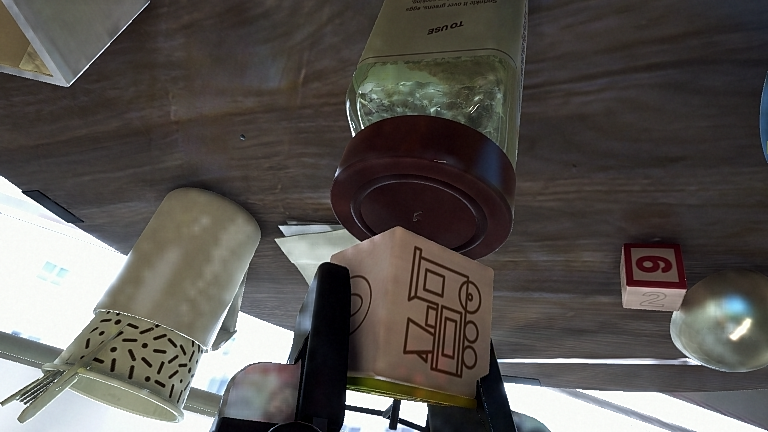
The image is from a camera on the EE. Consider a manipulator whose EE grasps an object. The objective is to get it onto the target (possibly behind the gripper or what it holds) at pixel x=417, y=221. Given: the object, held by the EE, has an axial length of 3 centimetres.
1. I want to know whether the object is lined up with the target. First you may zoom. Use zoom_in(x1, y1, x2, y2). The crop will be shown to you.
zoom_in(280, 42, 670, 432)
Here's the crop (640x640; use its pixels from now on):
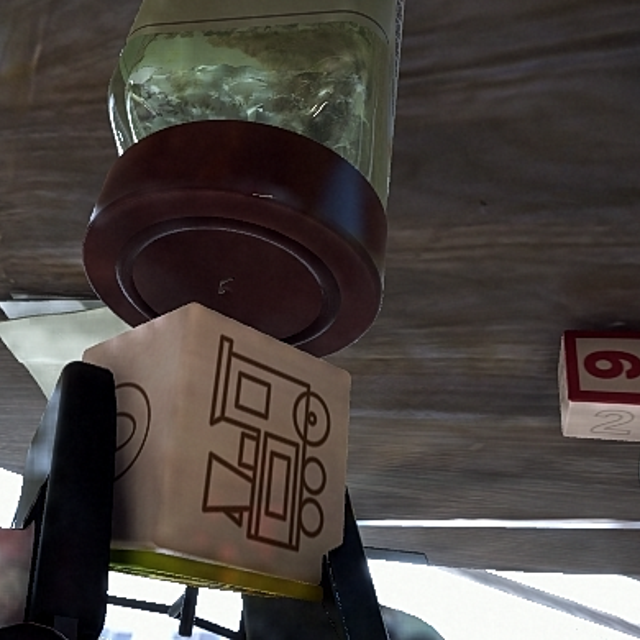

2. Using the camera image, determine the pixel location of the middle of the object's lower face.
[211, 359]

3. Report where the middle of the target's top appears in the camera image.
[225, 294]

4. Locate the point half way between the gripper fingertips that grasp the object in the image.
[174, 436]

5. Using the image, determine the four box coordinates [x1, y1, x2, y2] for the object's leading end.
[79, 298, 358, 402]

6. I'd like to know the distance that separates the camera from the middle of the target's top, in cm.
10.7 cm

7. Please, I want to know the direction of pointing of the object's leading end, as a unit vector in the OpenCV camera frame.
[0.16, -0.89, 0.42]

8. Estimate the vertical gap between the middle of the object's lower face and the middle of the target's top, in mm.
9.5

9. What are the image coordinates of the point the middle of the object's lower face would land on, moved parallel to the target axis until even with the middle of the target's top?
[224, 304]

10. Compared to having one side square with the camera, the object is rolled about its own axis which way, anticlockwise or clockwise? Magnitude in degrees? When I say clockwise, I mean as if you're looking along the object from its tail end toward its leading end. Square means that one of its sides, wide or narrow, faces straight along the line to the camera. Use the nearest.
34 degrees clockwise

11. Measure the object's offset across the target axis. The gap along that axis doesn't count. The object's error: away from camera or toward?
Away from the camera.

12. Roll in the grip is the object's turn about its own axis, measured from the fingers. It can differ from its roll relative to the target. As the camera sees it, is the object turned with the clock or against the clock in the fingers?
with

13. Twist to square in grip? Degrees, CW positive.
-13°

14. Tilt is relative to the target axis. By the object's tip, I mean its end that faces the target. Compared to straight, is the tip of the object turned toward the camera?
Yes

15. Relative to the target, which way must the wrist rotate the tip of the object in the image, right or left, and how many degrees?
Right, 4 degrees

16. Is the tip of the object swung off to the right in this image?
No.
